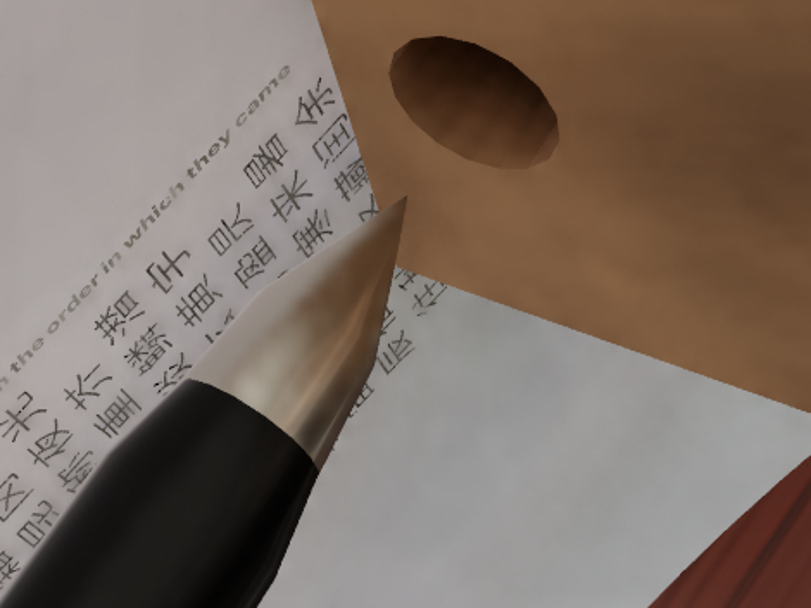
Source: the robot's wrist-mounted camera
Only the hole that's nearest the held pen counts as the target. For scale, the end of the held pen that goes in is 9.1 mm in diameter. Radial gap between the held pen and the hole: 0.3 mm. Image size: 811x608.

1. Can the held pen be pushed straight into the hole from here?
Yes. It's lined up and straight, so guide it straight in.
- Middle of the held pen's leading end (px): [407, 195]
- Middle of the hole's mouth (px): [471, 105]
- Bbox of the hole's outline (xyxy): [388, 36, 559, 168]
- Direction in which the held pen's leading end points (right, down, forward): [0.57, -0.77, 0.30]
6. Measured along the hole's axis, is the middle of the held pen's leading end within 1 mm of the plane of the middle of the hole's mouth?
No
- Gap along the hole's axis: 0.6 cm
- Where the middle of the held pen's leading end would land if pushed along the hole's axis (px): [466, 107]
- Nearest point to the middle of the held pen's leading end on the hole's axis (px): [412, 194]
